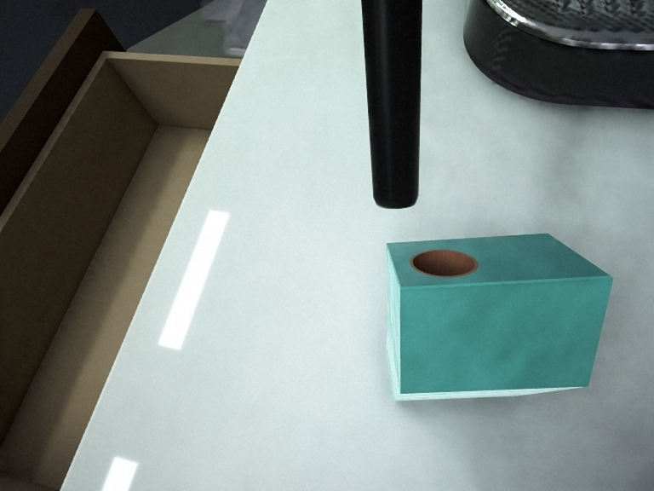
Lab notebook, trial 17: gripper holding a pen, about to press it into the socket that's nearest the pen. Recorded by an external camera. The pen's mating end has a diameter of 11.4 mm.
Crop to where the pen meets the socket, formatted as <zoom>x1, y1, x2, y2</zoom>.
<zoom>230, 50, 530, 350</zoom>
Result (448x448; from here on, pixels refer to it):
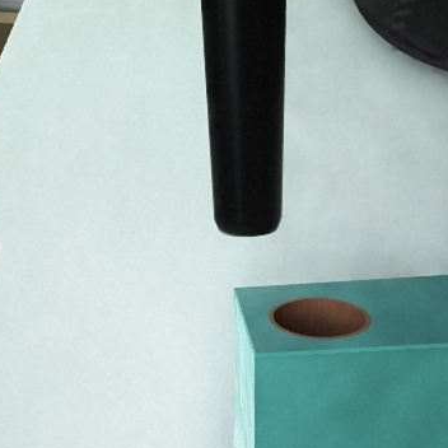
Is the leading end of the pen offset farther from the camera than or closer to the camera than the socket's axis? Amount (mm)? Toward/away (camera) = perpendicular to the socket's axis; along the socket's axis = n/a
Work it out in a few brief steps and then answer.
Leading end at (248, 234), socket at (318, 316)
Gap along the axis ≈ 16.8 mm
Pushed straight in, it lands at (249, 326)
Its miss has a component of 11.4 px closer to the camera
Scale that way ≈ 2.42 px/mm
Offset = 11.4 / 2.42 = 4.7 mm
So: Closer, 4.7 mm
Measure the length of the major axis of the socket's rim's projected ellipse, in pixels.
93 px
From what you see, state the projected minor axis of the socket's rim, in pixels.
37 px
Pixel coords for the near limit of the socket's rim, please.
(320, 337)
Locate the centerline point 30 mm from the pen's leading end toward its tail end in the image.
(243, 37)
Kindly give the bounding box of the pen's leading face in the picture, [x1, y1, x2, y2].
[218, 226, 278, 243]
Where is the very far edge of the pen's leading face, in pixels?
(250, 226)
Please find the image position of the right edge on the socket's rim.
(365, 318)
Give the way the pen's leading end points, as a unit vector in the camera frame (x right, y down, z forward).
[0.09, 0.93, 0.36]
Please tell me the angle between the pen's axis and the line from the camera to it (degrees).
74°
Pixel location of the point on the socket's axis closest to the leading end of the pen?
(322, 226)
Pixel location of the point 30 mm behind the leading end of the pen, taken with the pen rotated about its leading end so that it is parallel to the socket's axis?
(246, 36)
